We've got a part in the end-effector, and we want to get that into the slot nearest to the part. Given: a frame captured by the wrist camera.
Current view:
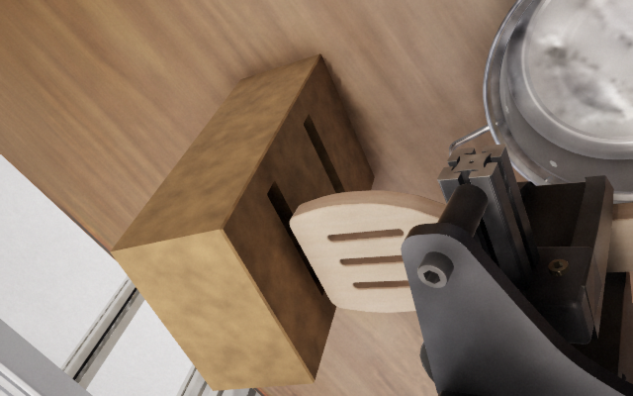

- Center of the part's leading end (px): [313, 257]
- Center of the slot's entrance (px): [299, 240]
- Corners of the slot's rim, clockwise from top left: [274, 179], [327, 280], [322, 296], [266, 194]
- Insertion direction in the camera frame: [-0.89, 0.19, 0.42]
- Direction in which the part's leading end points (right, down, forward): [-0.84, 0.11, 0.54]
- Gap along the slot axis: 5 mm
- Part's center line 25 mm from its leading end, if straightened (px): [387, 245]
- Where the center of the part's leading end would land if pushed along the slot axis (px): [299, 260]
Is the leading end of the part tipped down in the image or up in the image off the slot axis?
Up
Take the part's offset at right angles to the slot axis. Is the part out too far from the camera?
No
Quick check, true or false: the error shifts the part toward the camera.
True
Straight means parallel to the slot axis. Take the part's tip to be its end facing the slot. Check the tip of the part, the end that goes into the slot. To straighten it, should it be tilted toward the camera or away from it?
Toward the camera
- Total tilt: 9°
